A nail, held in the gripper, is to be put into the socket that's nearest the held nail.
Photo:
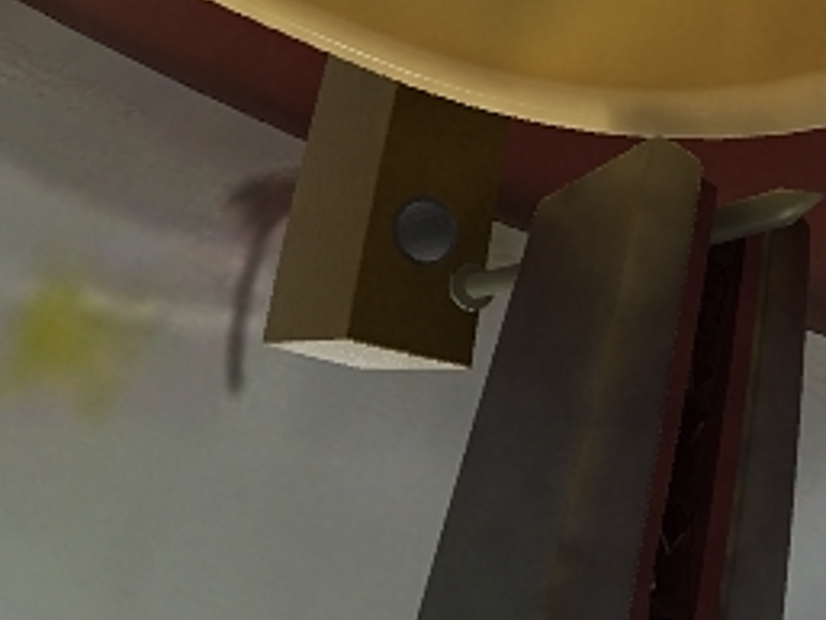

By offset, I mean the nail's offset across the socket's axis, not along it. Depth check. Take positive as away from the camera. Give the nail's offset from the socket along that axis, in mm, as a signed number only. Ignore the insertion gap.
-8
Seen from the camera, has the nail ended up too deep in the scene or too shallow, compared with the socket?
Too shallow
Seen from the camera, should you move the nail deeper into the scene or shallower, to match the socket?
Deeper
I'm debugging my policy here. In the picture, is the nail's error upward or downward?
Downward
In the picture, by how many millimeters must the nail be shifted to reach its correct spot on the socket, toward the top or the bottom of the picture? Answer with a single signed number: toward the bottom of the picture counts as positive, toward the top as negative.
-9 mm
